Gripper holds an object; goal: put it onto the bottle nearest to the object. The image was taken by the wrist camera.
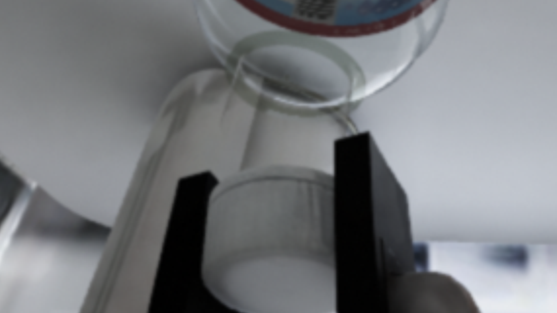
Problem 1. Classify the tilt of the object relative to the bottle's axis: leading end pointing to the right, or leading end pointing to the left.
Left

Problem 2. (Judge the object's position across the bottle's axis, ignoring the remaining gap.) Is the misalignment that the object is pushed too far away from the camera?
Yes

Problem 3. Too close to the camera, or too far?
Too far.

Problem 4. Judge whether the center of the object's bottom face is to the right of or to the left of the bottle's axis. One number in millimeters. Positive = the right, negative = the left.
+3.4

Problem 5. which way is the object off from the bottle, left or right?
right

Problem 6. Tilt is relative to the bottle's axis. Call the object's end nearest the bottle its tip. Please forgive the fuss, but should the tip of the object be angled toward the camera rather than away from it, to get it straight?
Yes

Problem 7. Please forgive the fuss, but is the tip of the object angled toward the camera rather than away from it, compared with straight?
No

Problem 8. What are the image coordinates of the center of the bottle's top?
[293, 83]

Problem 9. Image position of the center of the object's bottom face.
[284, 209]

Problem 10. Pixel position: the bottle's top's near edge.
[302, 38]

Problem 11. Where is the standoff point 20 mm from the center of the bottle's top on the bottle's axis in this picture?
[274, 168]

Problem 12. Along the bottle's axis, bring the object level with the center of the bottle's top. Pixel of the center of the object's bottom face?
[306, 99]

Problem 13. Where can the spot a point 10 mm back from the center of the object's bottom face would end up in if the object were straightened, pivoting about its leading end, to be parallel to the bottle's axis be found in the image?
[274, 262]
